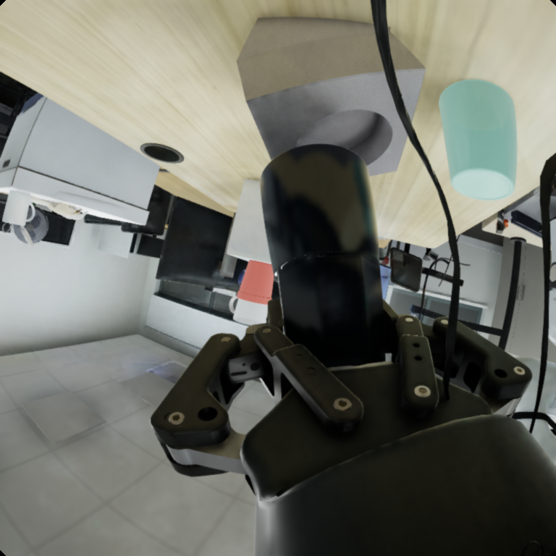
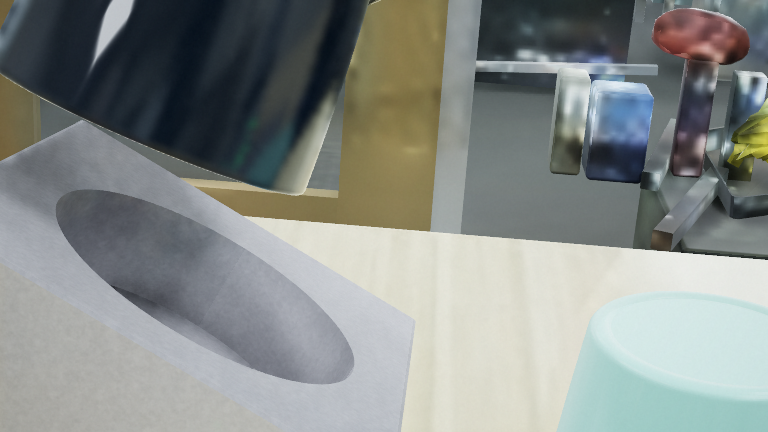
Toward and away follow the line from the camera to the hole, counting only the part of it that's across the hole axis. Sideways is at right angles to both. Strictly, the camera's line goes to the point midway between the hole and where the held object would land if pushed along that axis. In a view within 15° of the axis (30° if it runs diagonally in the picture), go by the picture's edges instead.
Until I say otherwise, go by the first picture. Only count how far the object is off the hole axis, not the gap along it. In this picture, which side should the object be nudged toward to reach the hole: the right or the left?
It should be nudged toward the right.
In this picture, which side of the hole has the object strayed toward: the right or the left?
It has strayed toward the left.
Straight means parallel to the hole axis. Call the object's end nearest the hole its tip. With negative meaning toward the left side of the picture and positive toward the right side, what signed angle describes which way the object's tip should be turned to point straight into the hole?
-6°
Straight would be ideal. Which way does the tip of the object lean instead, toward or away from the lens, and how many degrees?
Away from the lens, 8°
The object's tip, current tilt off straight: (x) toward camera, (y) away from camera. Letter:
y
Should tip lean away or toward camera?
toward
